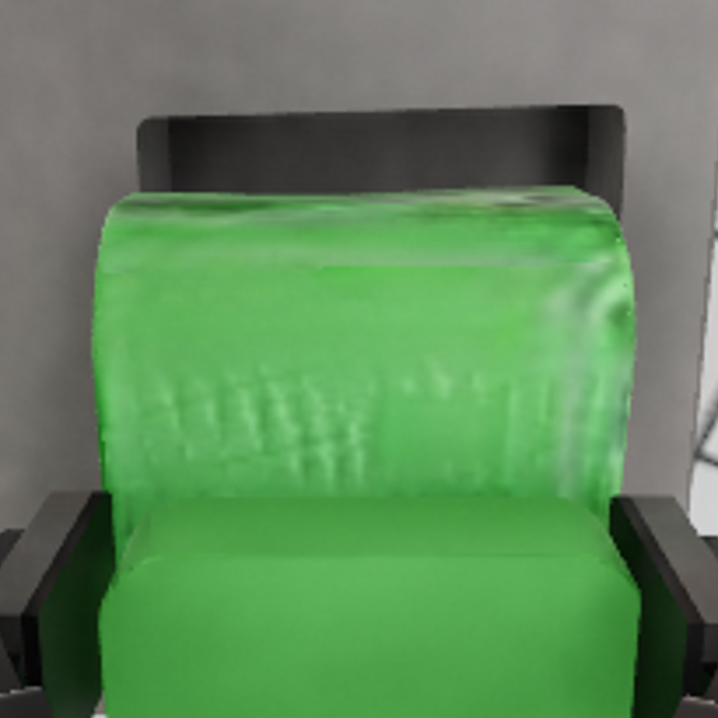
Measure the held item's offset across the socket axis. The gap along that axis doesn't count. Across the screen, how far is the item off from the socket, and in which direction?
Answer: 4.1 mm to the left

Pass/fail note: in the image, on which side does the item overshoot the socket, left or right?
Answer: Left

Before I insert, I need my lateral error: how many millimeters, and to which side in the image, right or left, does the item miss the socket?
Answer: 4.1 mm, left

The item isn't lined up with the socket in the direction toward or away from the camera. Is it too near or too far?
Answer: Too far

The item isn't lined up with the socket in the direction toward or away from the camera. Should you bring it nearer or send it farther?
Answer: Nearer

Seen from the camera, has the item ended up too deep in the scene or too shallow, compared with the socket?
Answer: Too deep

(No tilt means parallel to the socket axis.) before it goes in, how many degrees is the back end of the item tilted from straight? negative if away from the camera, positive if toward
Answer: +5°
